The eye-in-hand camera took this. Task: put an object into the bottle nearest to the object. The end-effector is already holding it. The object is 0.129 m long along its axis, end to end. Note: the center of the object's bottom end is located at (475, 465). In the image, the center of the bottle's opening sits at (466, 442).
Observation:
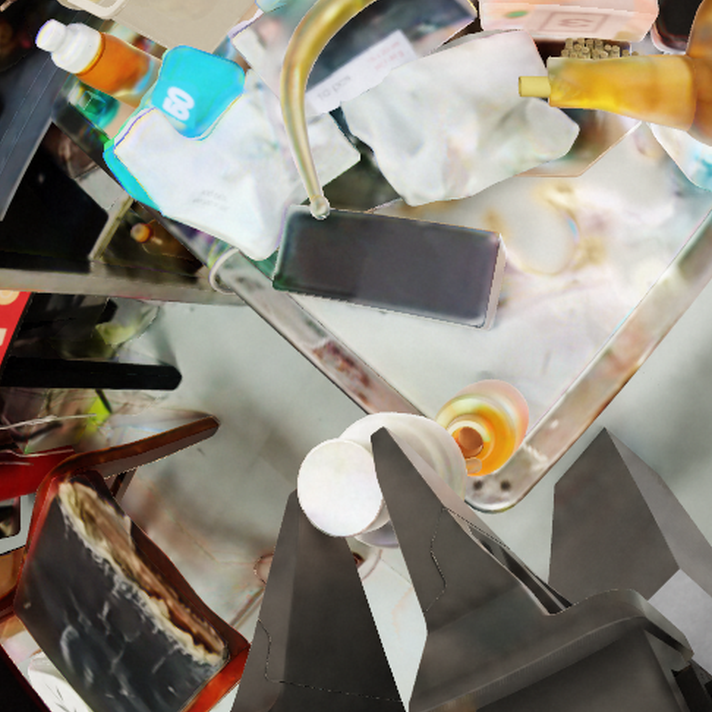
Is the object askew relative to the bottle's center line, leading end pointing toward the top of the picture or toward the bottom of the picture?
Down
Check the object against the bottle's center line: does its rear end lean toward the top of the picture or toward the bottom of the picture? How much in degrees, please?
9 deg up
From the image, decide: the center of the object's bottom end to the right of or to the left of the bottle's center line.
Right
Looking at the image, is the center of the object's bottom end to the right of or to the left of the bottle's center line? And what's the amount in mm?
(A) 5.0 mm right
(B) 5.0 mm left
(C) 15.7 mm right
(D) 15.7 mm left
A
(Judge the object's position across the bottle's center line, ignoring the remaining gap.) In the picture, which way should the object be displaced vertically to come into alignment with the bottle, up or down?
Up
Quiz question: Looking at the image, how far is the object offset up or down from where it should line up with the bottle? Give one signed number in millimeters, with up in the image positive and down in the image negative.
-9.1 mm
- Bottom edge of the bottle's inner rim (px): (465, 458)
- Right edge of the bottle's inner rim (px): (482, 443)
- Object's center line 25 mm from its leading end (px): (459, 467)
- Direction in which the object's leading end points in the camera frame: [0.40, 0.07, 0.91]
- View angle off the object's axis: 14 deg
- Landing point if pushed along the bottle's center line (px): (476, 463)
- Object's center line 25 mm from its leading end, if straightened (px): (465, 478)
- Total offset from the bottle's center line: 10.4 mm
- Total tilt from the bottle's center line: 11 deg
